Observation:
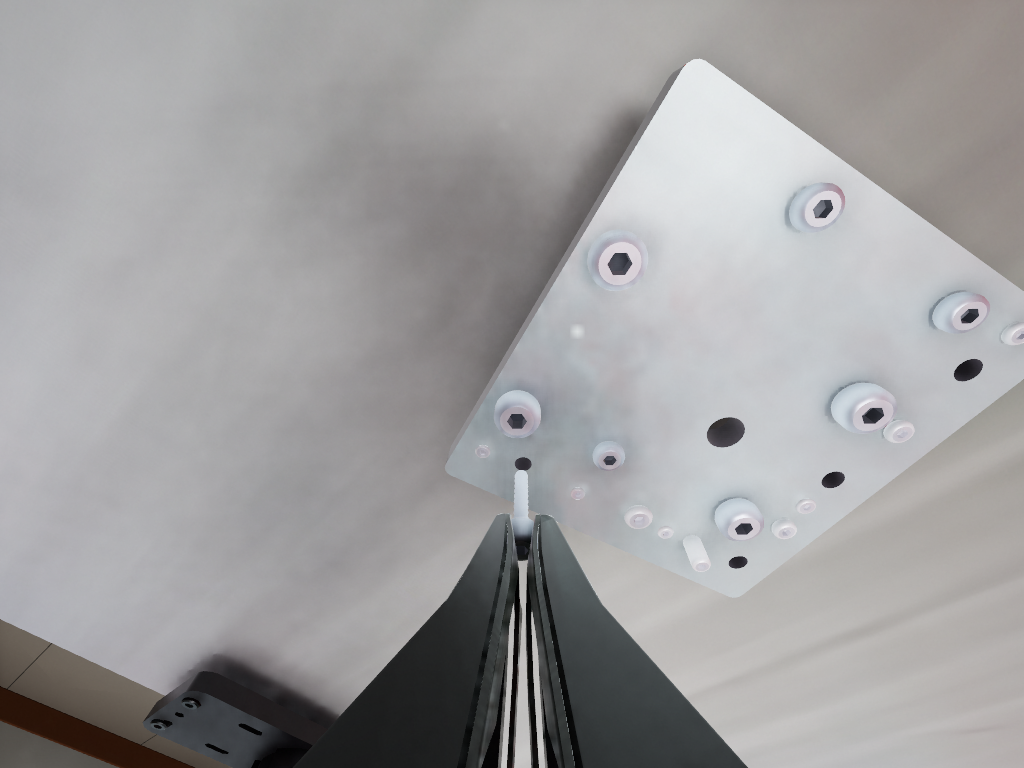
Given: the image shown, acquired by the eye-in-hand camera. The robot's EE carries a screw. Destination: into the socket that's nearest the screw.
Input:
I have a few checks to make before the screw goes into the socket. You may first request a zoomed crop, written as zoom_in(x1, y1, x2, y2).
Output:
zoom_in(440, 370, 620, 550)
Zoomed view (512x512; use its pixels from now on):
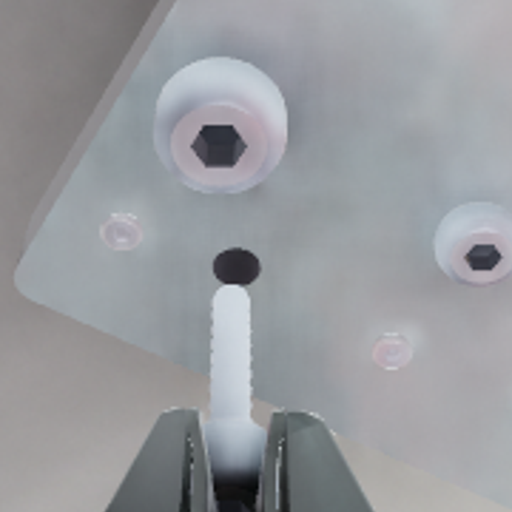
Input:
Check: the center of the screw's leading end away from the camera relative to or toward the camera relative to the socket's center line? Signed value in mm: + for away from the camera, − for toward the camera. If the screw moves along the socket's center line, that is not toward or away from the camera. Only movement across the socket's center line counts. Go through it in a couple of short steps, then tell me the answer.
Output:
Leading end at (231, 296), socket at (236, 267)
Gap along the axis ≈ 7.1 mm
Pushed straight in, it lands at (233, 251)
Its miss has a component of 16.1 px toward the camera
Scale that way ≈ 7.81 px/mm
Offset = 16.1 / 7.81 = 2.1 mm
Answer: -2.1
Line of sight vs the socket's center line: 39°
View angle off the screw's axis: 40°
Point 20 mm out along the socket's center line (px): (231, 411)
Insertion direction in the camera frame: [0.05, -0.47, 0.88]
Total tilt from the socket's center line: 1°
